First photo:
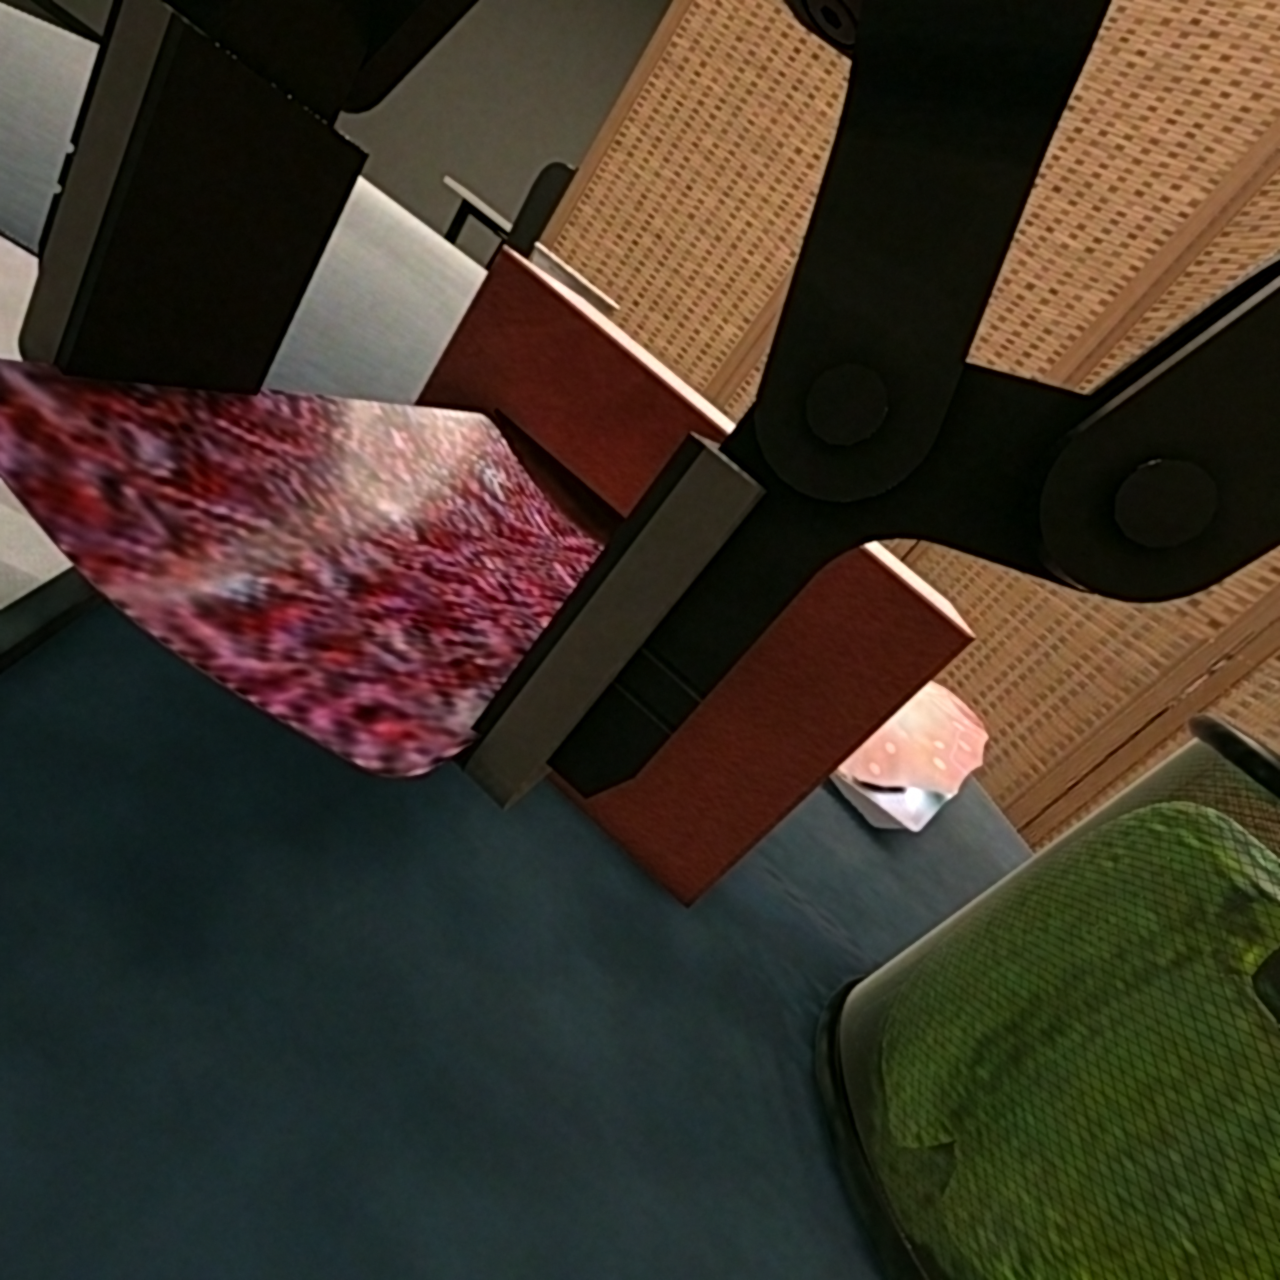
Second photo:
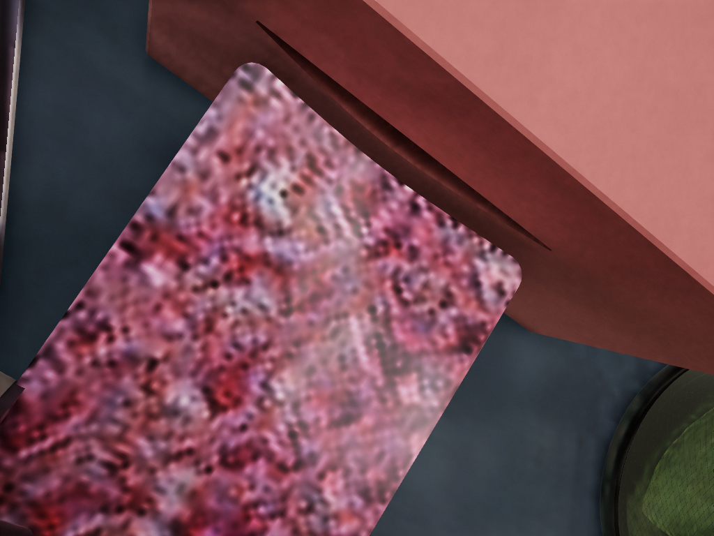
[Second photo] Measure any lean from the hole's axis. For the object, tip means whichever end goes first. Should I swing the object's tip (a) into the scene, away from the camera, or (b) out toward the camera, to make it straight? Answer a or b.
a

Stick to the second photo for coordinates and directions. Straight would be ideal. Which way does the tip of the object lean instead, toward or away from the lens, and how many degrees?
Toward the lens, 2°

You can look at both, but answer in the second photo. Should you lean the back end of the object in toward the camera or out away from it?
toward
